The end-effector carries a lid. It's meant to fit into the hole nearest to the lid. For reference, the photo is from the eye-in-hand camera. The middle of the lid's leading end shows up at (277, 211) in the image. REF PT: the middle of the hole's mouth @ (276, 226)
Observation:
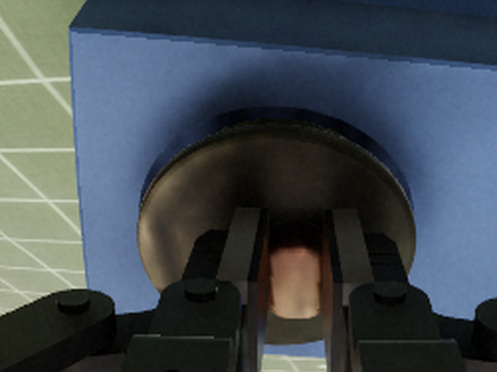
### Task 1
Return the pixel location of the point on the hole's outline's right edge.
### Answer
(412, 232)
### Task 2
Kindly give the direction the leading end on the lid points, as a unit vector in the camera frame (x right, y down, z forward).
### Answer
[-0.02, -0.48, 0.88]
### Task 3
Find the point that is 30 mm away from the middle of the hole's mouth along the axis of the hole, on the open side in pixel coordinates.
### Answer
(271, 319)
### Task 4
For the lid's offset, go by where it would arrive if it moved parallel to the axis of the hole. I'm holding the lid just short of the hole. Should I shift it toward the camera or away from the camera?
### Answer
I should shift it away from the camera.
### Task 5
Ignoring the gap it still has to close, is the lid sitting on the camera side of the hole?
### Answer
Yes
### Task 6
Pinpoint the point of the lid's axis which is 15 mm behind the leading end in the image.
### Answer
(275, 254)
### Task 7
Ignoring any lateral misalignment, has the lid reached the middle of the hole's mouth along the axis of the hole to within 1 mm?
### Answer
yes
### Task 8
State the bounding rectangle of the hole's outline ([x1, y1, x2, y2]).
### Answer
[139, 106, 414, 322]
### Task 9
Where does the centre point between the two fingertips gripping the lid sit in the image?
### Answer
(295, 266)
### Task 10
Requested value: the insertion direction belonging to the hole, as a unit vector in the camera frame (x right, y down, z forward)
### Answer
[-0.01, -0.47, 0.88]
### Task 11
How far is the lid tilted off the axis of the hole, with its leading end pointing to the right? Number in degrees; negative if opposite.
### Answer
0
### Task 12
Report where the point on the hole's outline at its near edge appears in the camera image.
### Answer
(282, 106)
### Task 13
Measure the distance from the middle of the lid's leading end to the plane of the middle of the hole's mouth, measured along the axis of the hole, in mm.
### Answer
0.3
